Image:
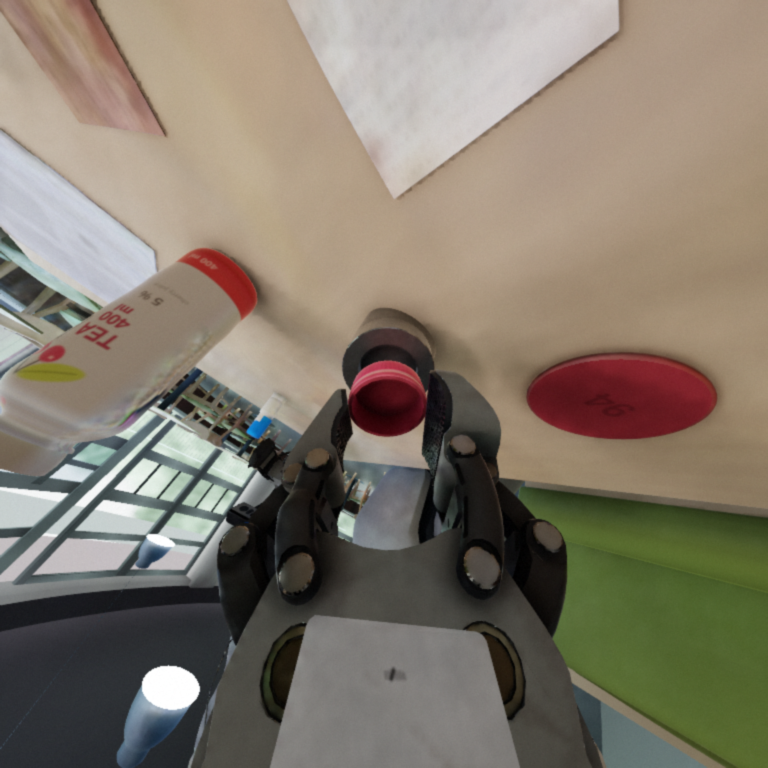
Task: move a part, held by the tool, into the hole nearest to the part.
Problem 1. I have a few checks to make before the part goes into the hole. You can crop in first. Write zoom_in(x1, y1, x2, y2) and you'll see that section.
zoom_in(330, 310, 470, 450)
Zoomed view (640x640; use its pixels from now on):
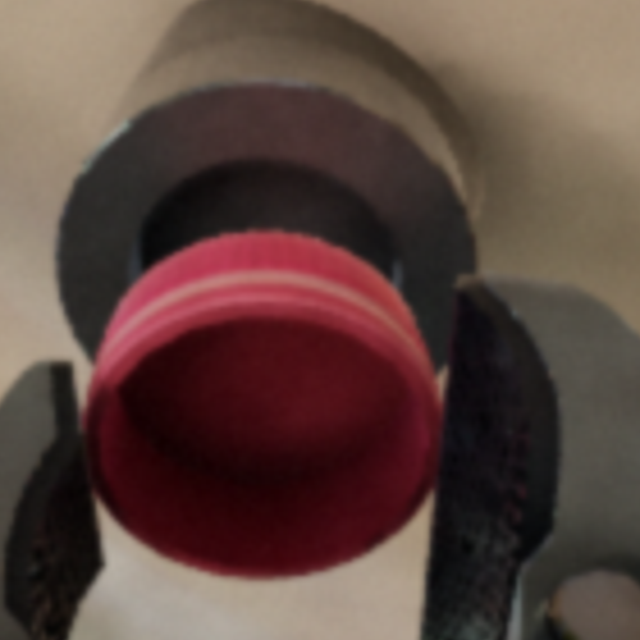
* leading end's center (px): (261, 362)
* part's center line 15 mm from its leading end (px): (263, 438)
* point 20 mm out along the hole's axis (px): (256, 352)
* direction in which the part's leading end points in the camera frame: [0.00, -0.56, 0.83]
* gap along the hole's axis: 34.5 mm
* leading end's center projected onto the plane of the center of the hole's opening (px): (273, 239)
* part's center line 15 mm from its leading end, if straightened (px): (255, 433)
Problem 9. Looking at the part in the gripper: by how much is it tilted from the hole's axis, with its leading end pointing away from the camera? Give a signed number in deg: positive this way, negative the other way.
-2
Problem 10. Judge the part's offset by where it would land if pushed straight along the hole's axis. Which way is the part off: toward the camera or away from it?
Toward the camera, 7.9 mm.
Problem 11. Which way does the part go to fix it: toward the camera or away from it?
Away from the camera, 7.9 mm.
